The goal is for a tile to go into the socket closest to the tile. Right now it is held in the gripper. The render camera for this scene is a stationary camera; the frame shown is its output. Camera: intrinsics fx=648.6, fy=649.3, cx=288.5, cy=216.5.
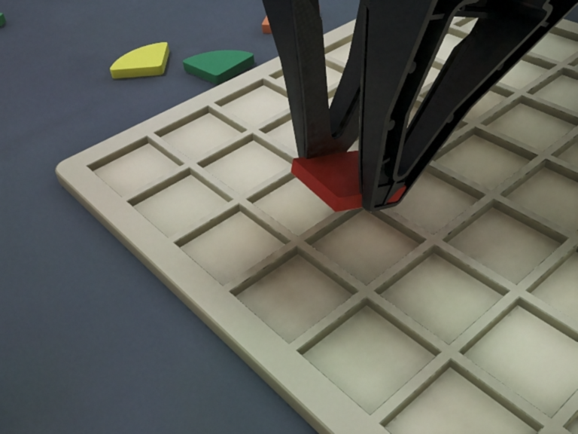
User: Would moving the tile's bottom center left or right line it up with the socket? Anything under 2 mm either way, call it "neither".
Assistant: right
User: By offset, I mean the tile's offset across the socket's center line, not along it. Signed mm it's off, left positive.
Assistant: 5 mm
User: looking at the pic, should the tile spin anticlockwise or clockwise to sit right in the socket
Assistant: anticlockwise
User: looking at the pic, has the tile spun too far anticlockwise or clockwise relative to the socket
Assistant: clockwise
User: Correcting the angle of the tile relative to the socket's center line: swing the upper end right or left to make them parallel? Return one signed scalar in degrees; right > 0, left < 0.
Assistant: -12
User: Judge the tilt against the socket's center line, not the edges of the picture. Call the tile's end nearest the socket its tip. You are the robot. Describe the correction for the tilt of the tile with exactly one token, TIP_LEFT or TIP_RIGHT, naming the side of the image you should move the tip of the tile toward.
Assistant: TIP_RIGHT
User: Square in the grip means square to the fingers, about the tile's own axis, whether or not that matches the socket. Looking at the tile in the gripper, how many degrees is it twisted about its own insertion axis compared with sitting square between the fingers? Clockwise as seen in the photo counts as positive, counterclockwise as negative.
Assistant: 10°
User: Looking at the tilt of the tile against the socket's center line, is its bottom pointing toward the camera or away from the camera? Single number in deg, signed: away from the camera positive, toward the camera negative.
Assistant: -12
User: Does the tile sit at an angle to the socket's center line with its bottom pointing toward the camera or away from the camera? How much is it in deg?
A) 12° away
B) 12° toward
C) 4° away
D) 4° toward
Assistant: B
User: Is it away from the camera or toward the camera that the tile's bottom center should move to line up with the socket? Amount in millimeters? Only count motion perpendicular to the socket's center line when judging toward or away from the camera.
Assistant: toward, 6 mm
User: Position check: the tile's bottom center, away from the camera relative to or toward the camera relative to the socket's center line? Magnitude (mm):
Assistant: away, 6 mm
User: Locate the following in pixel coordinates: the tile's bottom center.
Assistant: (346, 186)
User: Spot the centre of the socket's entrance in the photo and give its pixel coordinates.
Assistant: (364, 240)
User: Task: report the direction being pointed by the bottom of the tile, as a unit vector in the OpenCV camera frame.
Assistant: [-0.15, 0.85, 0.50]
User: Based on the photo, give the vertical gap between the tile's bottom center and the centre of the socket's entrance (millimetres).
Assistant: 16 mm
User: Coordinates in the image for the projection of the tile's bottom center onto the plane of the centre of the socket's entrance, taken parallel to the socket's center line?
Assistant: (347, 226)
